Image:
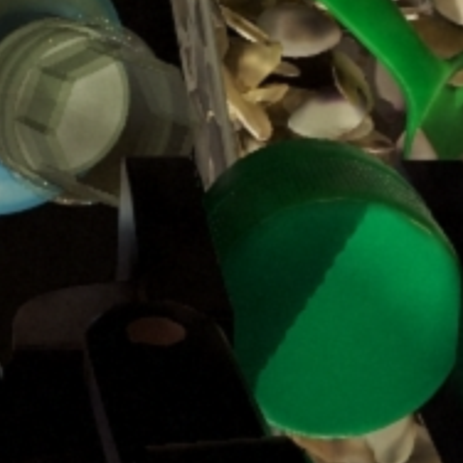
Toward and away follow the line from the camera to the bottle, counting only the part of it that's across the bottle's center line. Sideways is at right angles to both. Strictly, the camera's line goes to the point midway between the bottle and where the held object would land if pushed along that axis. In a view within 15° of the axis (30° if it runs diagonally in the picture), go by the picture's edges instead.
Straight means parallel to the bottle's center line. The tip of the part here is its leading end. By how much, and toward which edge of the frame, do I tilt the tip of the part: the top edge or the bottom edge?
14° toward the bottom edge

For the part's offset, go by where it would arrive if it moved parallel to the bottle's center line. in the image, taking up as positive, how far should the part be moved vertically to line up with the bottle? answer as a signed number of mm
+4.3 mm

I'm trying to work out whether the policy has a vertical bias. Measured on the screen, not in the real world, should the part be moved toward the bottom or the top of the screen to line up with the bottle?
Top

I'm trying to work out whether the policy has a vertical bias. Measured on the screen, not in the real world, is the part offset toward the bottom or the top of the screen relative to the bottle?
Bottom

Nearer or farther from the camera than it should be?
farther

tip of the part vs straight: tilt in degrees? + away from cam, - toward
+11°

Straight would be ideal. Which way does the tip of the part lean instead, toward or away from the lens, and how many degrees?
Away from the lens, 11°
